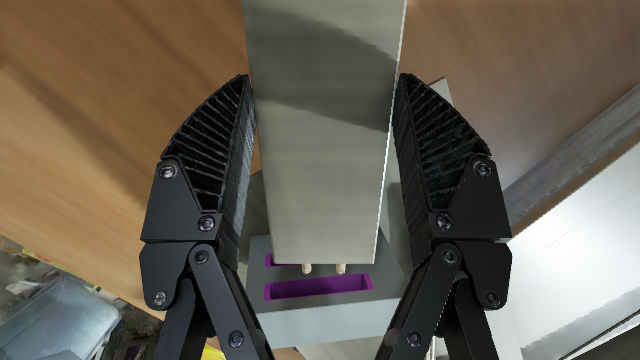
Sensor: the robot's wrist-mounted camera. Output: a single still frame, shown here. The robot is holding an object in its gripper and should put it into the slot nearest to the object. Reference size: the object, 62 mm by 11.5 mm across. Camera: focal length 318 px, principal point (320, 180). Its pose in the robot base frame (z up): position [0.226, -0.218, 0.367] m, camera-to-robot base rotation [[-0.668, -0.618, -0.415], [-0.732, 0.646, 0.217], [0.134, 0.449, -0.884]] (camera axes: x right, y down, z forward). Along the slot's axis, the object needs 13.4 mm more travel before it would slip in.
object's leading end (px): (323, 270)
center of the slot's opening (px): (318, 286)
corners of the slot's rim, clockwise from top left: (270, 283), (363, 273), (368, 289), (269, 299)
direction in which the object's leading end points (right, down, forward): [0.01, 0.84, 0.55]
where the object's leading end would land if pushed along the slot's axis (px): (323, 285)
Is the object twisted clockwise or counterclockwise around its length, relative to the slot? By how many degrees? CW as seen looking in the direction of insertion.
8° clockwise
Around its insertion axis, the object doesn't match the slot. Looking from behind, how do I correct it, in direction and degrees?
Counter-clockwise by 8°
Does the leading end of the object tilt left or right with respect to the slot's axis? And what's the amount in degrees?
0°
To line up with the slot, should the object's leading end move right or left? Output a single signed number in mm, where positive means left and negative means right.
3
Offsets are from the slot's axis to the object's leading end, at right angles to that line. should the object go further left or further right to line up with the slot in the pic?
further left
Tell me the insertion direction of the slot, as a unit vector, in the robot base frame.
[-0.74, 0.67, 0.00]
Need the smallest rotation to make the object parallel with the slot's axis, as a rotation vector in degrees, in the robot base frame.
[4, 5, -1]
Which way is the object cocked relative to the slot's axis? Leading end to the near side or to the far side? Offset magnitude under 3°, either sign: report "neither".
far side
